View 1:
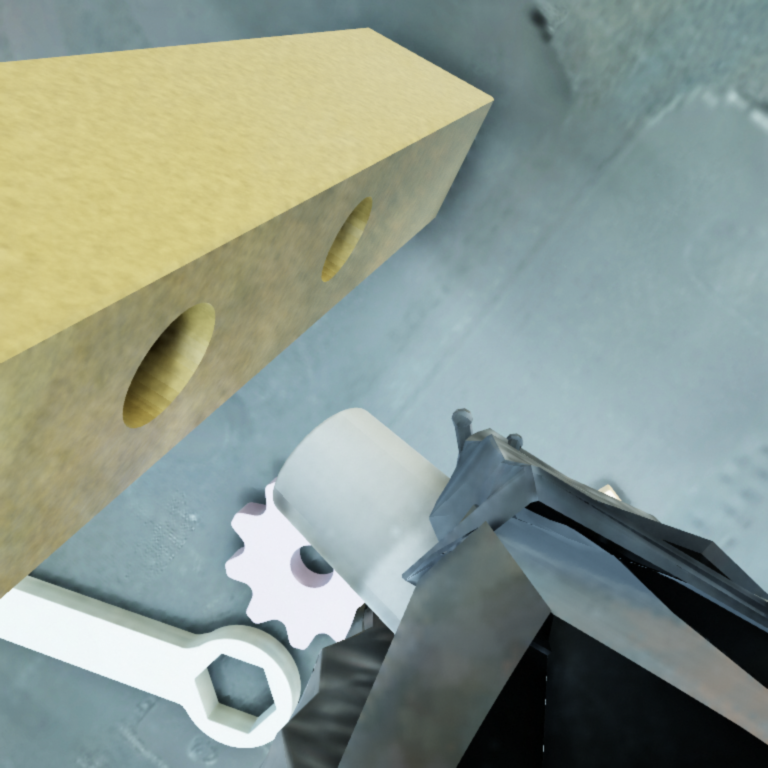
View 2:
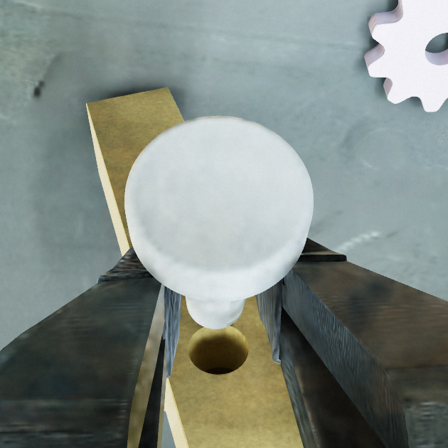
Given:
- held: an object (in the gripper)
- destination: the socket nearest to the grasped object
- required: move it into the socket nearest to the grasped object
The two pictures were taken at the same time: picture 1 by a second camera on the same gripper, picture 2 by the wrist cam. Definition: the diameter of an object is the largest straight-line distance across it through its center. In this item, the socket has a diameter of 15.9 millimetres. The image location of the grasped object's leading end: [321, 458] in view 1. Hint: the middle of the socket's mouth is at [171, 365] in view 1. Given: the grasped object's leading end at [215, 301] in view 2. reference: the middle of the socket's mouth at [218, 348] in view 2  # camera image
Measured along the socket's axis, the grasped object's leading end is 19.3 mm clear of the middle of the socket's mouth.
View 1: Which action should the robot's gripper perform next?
Tilt the object's back end 10° toward the top of the picture and 18° away from the viewer, pivoting on its leading end. Then guide it straight in.
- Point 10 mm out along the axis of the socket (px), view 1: [248, 413]
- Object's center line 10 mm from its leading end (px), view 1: [388, 520]
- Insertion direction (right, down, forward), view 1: [-0.85, -0.52, 0.08]
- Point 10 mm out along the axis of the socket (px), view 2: [217, 324]
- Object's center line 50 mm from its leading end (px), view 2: [218, 205]
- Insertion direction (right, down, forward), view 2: [0.06, 0.75, 0.66]
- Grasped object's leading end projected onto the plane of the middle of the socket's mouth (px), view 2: [217, 349]
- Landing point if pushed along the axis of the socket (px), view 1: [170, 364]

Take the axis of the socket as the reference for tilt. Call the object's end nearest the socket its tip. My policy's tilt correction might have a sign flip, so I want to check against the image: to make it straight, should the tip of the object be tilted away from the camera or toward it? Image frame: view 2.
The tip should be tilted toward the camera.

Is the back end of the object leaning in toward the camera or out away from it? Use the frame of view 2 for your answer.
toward
